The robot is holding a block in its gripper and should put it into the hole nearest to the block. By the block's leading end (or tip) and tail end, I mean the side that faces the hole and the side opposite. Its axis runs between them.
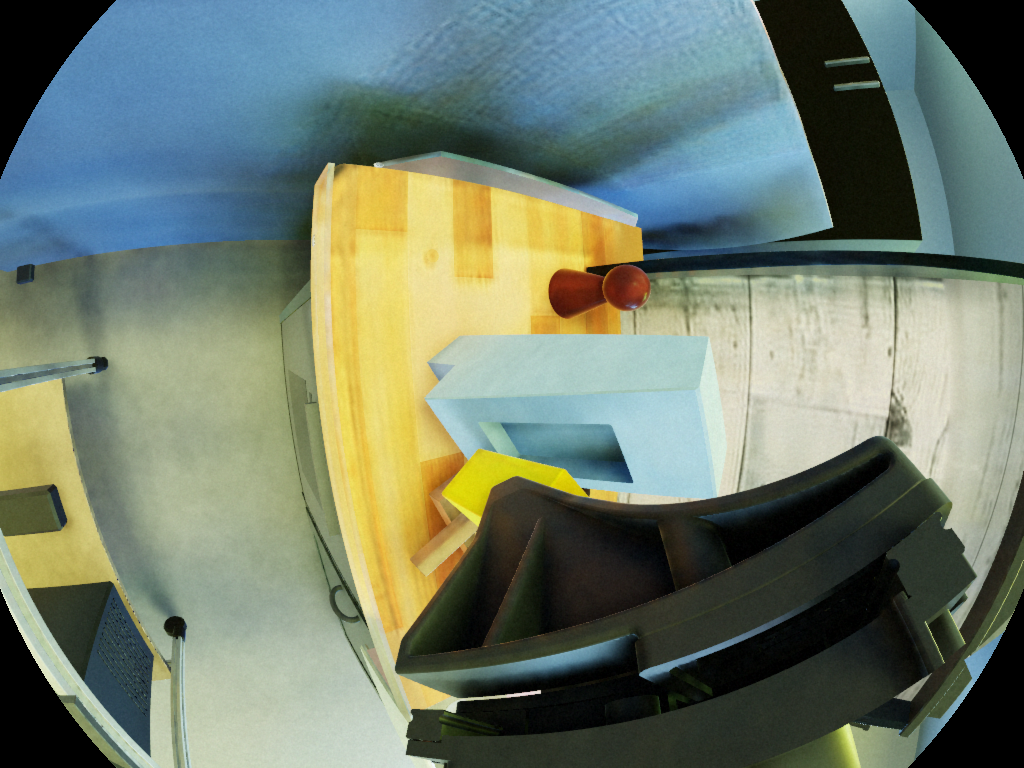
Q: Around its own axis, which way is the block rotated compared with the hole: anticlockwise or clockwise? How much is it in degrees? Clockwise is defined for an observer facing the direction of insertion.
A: anticlockwise, 9°
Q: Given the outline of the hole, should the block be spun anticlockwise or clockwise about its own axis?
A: clockwise
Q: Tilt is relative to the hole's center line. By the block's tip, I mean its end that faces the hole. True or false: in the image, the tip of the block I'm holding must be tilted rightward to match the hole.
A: False
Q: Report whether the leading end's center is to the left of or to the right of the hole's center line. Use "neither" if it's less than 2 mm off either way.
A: neither
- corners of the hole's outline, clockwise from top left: (477, 421), (611, 424), (634, 483), (509, 470)
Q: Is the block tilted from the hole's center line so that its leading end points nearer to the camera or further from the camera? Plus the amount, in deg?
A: nearer, 13°
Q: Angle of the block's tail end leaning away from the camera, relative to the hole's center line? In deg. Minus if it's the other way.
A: 13
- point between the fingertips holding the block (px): (529, 505)
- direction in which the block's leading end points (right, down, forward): [0.59, -0.69, 0.41]
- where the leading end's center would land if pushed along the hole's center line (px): (543, 464)
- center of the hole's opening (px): (551, 451)
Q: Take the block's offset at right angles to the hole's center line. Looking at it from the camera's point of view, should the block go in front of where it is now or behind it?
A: front
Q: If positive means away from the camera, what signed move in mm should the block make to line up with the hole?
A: -12.0 mm
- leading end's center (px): (535, 477)
